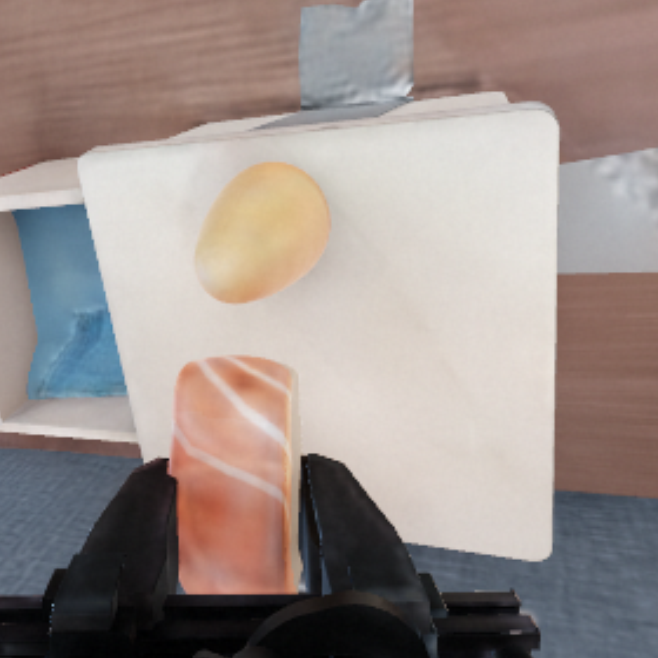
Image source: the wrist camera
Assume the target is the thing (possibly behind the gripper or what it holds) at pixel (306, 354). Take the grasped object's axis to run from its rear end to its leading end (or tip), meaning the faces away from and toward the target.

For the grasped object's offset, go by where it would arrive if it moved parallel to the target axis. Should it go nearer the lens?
Yes
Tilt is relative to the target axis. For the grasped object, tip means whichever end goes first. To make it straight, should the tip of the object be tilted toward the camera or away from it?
The tip should be tilted 19° toward the camera.
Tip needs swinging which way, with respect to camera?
Toward the camera.
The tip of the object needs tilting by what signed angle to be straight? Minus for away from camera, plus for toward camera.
+19°
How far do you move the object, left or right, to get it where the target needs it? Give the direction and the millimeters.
2.1 mm right
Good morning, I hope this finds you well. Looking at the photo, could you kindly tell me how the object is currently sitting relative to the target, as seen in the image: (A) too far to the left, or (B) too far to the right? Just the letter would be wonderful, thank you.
A
